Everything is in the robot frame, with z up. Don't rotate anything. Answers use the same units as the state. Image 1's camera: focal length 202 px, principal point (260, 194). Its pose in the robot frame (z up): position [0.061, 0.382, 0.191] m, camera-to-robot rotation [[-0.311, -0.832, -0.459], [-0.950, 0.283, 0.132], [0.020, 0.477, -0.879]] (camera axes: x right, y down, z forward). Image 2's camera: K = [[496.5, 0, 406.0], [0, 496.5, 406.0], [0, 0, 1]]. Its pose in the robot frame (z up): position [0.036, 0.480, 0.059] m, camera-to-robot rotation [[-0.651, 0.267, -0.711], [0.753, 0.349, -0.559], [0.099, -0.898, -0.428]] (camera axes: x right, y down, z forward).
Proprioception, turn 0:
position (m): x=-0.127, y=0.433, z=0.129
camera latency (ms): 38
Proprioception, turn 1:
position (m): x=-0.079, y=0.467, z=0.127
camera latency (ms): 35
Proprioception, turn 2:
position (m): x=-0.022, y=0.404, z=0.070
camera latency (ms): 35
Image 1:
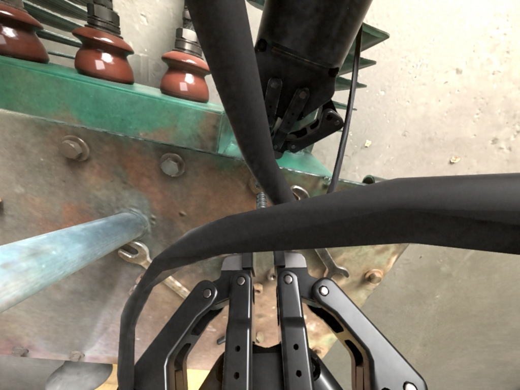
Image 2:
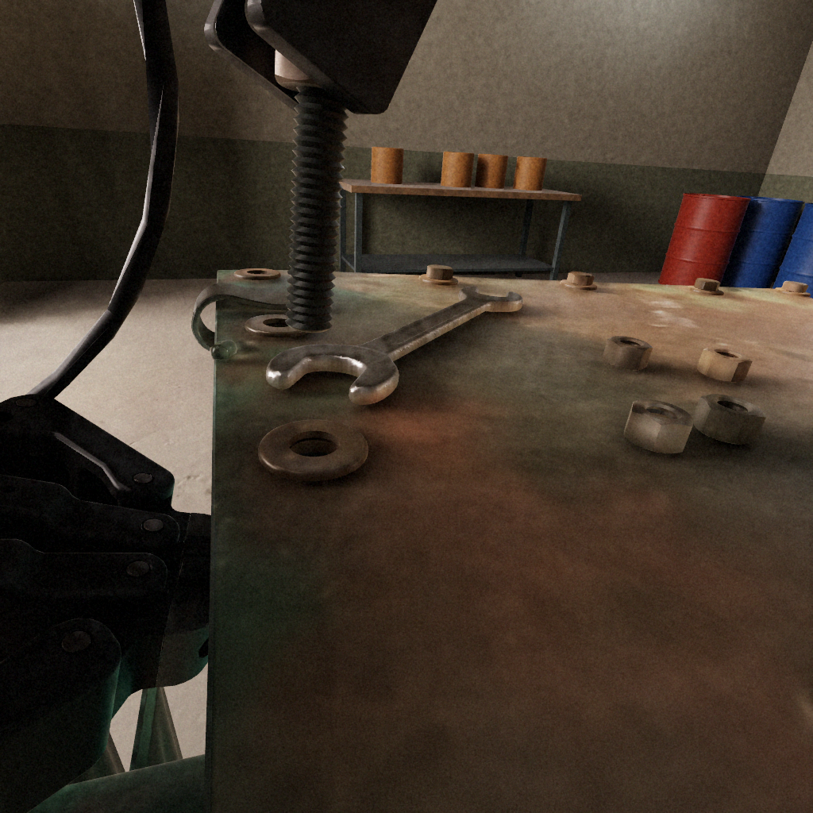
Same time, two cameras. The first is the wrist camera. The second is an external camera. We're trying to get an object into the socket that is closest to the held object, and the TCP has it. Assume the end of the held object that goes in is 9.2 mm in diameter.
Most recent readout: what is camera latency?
35 ms
